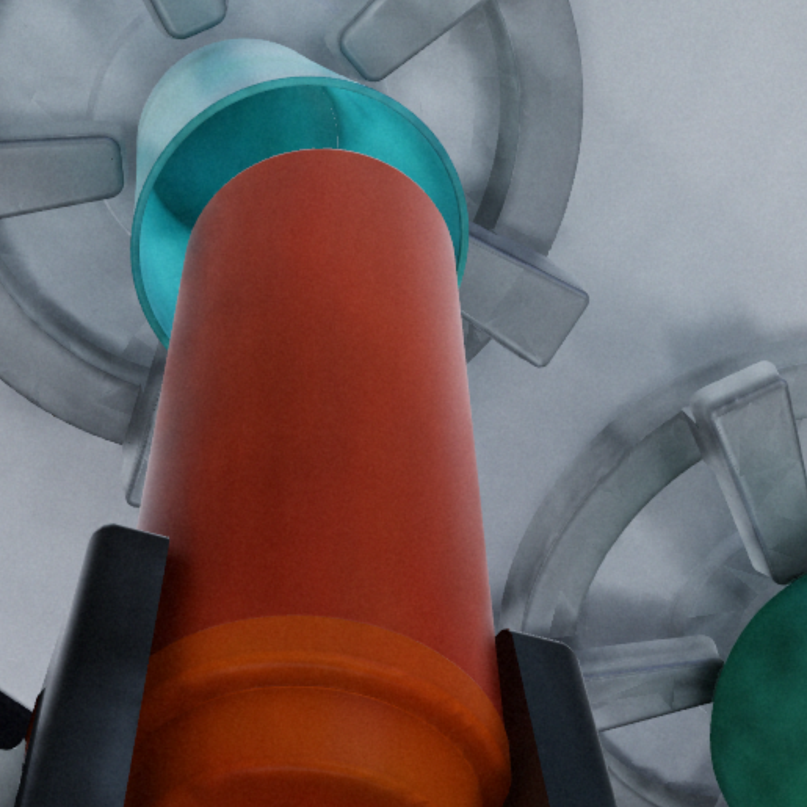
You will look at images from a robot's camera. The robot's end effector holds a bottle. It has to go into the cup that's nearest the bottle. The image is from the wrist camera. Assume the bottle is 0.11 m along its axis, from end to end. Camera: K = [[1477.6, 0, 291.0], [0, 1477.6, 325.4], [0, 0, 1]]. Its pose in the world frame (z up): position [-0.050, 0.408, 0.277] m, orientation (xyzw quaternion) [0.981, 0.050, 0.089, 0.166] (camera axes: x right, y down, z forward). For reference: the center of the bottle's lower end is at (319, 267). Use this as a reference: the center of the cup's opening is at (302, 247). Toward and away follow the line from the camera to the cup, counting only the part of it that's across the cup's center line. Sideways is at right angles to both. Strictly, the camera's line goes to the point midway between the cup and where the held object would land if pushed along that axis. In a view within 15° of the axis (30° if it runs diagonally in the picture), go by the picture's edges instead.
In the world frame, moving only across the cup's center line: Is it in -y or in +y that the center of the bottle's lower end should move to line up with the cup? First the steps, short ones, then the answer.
Move right ≈ -0.6 mm, along [0.80, 0.59, 0.00]
Move away from the camera ≈ 2.1 mm, along [0.59, -0.80, 0.00]
y: -0.6 × 0.59 + 2.1 × -0.8 = -2.0 mm
Answer: -y
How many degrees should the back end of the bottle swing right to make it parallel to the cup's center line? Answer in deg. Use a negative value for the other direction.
13
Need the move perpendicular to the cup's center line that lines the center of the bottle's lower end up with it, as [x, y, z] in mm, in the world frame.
[0.8, -2.0, 0.0]
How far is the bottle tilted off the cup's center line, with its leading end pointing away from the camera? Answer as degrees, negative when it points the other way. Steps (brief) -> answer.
Leading end at (319, 267)
50 mm back along its center line: (331, 501)
If it were straight, that would be at (408, 418)
The difference has a component of 40.0 px away from the camera
At about 8.93 px/mm, that's 40.0 / 8.93 = 4.5 mm
Its back end leans asin(4.5 / 50) = 5° that way, so its leading end points towards the camera
Answer: -5
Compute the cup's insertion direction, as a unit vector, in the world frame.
[0.00, 0.00, -1.00]
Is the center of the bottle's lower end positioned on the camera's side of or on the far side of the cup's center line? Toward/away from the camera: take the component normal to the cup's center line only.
camera's side
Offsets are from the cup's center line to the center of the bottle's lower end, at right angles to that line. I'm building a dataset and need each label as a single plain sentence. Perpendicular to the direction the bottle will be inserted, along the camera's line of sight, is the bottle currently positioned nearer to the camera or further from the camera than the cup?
It is positioned nearer to the camera.
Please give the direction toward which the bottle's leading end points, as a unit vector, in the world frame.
[0.12, 0.20, -0.97]
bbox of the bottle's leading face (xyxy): [185, 144, 452, 380]
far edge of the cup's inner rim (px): (377, 376)
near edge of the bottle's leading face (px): (253, 160)
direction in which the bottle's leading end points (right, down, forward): [-0.01, -0.51, 0.86]
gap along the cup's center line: 16.2 mm
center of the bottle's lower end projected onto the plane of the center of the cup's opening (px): (299, 233)
